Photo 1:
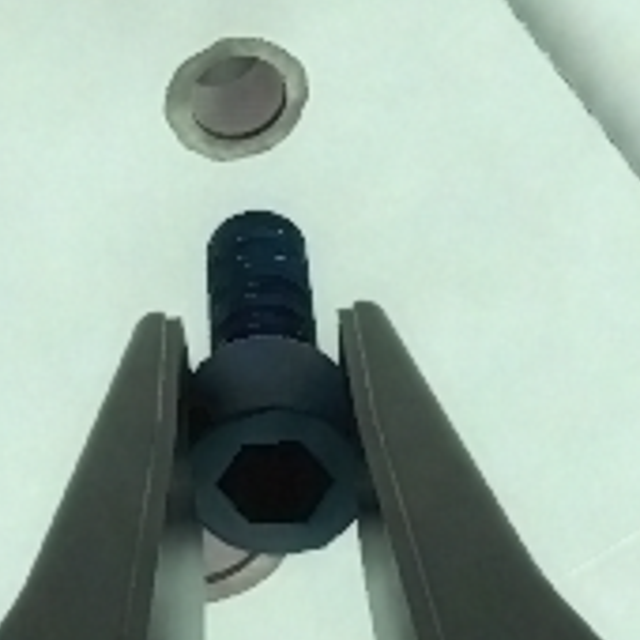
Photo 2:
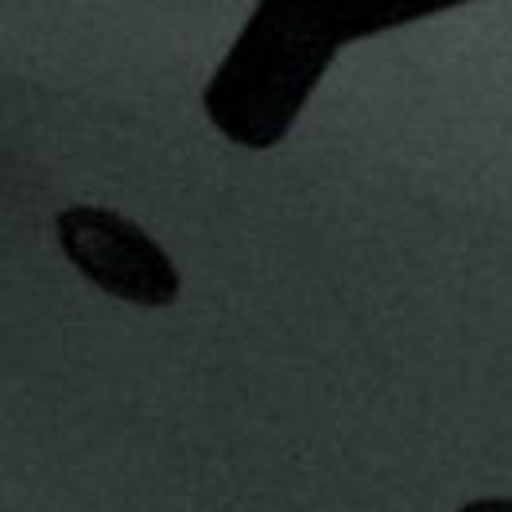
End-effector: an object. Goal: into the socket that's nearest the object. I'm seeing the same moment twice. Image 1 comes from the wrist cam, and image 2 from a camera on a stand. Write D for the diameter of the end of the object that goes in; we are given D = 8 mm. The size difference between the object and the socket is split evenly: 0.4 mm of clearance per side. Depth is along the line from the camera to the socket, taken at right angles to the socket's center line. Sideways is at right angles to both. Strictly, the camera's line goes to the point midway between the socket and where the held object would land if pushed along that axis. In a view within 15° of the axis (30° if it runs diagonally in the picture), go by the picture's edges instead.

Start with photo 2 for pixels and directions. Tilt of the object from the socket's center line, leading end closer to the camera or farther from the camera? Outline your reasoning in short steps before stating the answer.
If it were straight, the object would be seen about 63° from end-on
It's seen about 53° from end-on
Its rear end leans 63 - 53 = 10° closer to the camera, so its leading end points farther from the camera
So: farther
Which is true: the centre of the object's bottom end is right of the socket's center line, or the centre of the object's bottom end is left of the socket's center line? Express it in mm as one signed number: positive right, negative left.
2.1
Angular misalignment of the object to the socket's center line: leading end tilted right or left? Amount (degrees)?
2 degrees right
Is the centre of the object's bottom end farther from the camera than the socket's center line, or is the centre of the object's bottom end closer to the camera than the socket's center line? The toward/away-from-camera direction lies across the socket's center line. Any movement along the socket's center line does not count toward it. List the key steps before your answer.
Photo 2: leading end at (241, 117), socket at (117, 254)
Photo 1: leading end at (256, 249), socket at (238, 98)
Let g be the gap along the axis, d the offset away from photo 2's camera, and s the offset to the right in photo 2
s ≈ 2.1 mm
In photo 2 it looks 16.4 mm out along the axis: 0.88 g + 0.47 d = 16.4
In photo 1 it looks -3.4 mm across the axis (right is positive): 0.94 d - 0.35 s = -3.4
Solving: g = 20.2 mm, d = -2.8 mm
So: closer
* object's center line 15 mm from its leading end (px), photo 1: (265, 362)
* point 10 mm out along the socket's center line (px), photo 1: (263, 157)
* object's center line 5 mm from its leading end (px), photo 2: (265, 79)
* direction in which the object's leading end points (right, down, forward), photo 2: [-0.39, 0.69, 0.61]
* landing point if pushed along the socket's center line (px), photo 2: (128, 279)
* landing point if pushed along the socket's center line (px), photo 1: (207, 121)
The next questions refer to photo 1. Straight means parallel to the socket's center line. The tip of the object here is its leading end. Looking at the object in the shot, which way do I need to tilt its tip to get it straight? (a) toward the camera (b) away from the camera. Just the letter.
a
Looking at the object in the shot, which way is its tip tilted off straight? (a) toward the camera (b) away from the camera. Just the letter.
b
